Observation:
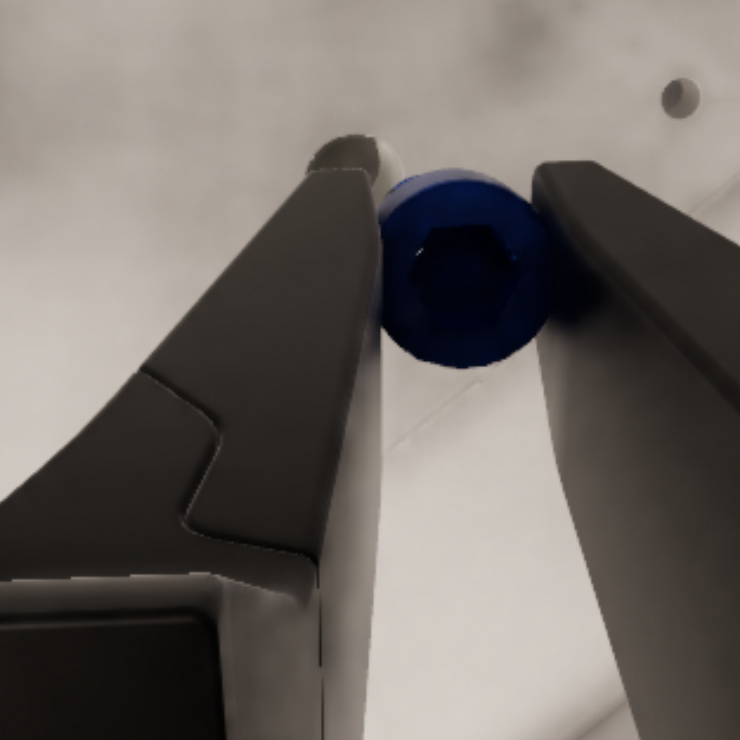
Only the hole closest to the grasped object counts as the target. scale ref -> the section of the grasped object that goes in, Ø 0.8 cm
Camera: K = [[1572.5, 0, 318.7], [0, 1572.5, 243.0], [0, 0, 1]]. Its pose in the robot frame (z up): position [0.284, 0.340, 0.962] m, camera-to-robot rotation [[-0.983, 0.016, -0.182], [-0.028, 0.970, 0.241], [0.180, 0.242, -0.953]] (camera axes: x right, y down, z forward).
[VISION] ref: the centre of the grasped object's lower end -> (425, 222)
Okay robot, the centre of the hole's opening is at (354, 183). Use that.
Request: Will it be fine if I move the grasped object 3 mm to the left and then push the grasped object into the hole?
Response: No. Swing the grasped object's back end 9.1° to the right and 6.4° toward the bottom of the picture, pivoting on its leading end. Then make that move, and slide it straight in.
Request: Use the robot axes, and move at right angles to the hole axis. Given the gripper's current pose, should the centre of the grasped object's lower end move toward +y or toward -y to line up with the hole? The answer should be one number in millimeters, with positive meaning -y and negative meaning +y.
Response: 0
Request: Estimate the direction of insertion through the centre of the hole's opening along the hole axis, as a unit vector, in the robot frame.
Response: [0.00, 0.00, -1.00]
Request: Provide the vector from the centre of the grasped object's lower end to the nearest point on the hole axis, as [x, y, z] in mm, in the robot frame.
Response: [3.0, -0.2, 0.0]
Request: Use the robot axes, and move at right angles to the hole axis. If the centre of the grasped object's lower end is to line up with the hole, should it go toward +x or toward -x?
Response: +x
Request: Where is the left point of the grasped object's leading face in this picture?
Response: (376, 223)
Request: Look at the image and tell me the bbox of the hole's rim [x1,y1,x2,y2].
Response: [306, 135, 402, 231]
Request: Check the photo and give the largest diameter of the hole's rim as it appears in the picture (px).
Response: 98 px
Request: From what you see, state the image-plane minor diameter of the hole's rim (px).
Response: 93 px
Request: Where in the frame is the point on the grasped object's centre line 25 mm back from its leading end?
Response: (458, 268)
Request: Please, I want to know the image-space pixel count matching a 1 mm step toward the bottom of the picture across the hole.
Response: 10.8
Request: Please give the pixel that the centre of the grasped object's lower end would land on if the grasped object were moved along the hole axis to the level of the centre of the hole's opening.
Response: (386, 185)
